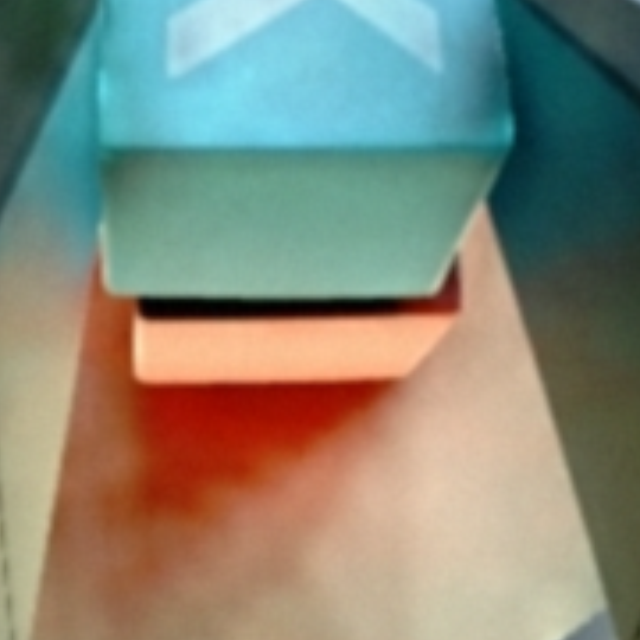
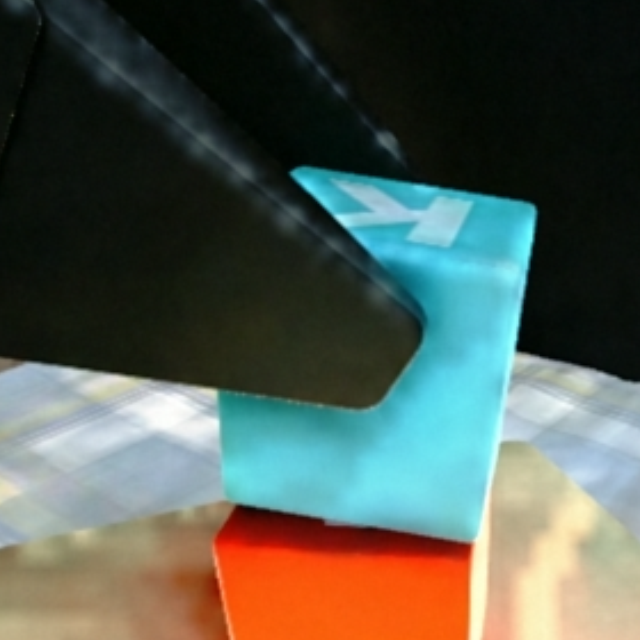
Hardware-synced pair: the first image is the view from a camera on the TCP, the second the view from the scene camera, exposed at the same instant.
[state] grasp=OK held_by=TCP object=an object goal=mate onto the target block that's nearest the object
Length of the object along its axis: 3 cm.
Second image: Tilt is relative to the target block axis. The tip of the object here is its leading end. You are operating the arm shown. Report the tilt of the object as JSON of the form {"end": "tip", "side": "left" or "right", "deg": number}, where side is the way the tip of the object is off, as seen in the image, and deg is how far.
{"end": "tip", "side": "left", "deg": 6}

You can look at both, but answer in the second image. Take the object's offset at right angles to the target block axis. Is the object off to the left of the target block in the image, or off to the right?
It's off to the right.

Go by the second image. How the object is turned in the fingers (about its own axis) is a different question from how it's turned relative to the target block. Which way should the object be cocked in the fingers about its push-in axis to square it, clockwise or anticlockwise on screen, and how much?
anticlockwise, 2°

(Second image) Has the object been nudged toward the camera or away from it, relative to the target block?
Away from it

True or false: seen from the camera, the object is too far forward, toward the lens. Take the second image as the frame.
False

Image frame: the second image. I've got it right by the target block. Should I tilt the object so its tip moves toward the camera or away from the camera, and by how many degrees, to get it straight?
Tip toward the camera, 2°

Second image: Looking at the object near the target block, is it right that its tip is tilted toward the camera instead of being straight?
No
